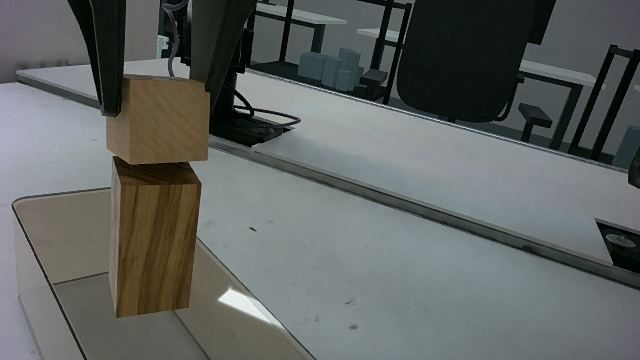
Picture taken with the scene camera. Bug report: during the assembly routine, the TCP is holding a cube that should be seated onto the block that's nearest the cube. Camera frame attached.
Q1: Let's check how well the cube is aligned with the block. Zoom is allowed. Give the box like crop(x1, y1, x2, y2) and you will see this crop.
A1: crop(90, 80, 280, 270)
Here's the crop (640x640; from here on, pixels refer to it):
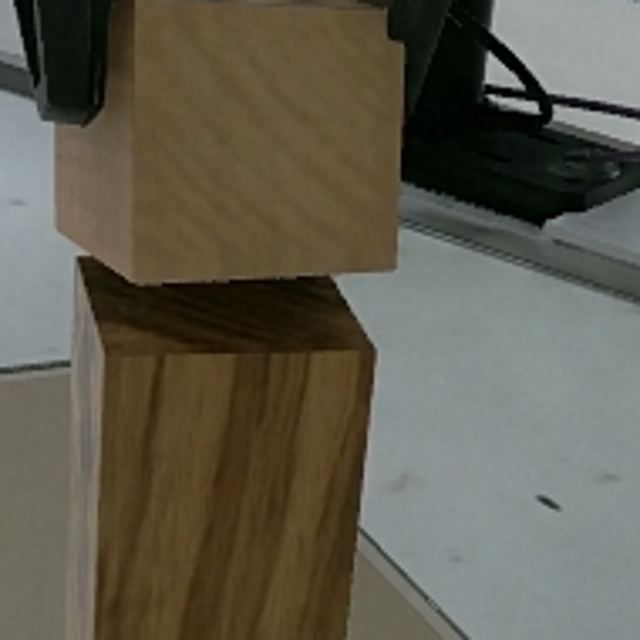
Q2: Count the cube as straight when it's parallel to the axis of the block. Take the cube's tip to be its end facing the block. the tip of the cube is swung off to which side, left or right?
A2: right
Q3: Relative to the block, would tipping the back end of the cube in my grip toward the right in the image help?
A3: Yes
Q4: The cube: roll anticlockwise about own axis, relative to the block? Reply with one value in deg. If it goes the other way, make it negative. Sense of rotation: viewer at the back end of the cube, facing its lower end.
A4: +9
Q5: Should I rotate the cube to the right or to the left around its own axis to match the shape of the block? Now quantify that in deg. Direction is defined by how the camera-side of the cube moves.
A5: Left, 9°
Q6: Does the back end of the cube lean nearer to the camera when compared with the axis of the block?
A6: No
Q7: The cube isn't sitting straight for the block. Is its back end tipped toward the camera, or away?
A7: Away
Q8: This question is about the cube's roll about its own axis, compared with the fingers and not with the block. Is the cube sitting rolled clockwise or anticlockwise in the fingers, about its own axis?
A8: Anticlockwise
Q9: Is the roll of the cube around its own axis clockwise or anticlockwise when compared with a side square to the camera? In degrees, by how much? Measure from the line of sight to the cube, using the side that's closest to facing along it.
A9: Anticlockwise, 20°
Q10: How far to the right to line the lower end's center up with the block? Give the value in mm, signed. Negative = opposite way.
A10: 0
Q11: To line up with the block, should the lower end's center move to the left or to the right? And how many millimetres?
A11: 0 mm
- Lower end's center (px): (224, 252)
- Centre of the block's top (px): (222, 300)
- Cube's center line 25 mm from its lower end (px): (227, 33)
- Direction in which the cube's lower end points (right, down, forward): [-0.09, 0.97, 0.23]
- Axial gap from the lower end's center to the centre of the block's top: 6 mm
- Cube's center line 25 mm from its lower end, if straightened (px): (238, 40)
